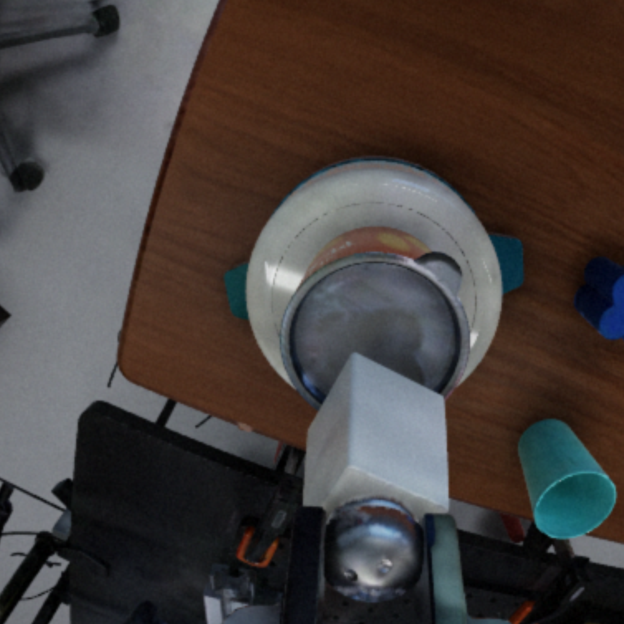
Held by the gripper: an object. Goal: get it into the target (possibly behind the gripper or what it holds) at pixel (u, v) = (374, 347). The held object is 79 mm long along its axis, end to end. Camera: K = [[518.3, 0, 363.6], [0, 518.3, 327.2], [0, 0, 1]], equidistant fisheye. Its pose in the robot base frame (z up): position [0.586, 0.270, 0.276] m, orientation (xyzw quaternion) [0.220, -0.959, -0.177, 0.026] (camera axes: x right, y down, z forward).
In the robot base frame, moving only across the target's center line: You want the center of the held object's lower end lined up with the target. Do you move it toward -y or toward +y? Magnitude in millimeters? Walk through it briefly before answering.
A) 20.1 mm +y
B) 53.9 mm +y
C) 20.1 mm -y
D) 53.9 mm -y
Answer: Move to the right ≈ -0.5 mm, along [-0.91, -0.42, 0.00]
Move further from the camera ≈ -22.3 mm, along [-0.42, 0.91, 0.00]
y: -0.5 × -0.42 + -22.3 × 0.91 = -20.1 mm
=> C
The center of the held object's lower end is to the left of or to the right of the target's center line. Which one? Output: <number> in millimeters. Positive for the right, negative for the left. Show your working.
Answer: Leading end at [374, 413], target at [374, 347]
Gap along the axis ≈ 5.9 mm
Pushed straight in, it lands at [375, 405]
Its miss has a component of 1.4 px to the right
Scale that way ≈ 2.91 px/mm
Offset = 1.4 / 2.91 = 0.5 mm
=> 0.5
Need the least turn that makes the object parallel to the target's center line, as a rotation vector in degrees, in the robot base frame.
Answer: [-2, 0, 0]
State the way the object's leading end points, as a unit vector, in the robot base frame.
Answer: [-0.01, 0.03, -1.00]
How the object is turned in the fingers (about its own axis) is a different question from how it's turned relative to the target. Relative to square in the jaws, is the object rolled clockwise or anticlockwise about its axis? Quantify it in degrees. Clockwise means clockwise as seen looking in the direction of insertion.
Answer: 24° clockwise
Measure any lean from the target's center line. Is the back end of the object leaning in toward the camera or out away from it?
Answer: toward
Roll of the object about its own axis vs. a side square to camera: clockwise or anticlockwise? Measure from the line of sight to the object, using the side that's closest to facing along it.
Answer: Clockwise
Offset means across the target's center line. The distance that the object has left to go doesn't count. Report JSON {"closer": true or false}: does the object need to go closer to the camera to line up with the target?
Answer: {"closer": true}
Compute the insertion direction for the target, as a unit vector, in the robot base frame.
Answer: [0.00, 0.00, -1.00]
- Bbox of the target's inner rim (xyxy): [289, 263, 460, 420]
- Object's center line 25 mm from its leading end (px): [374, 453]
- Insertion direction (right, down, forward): [0.03, -0.35, 0.94]
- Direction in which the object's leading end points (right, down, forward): [0.02, -0.32, 0.95]
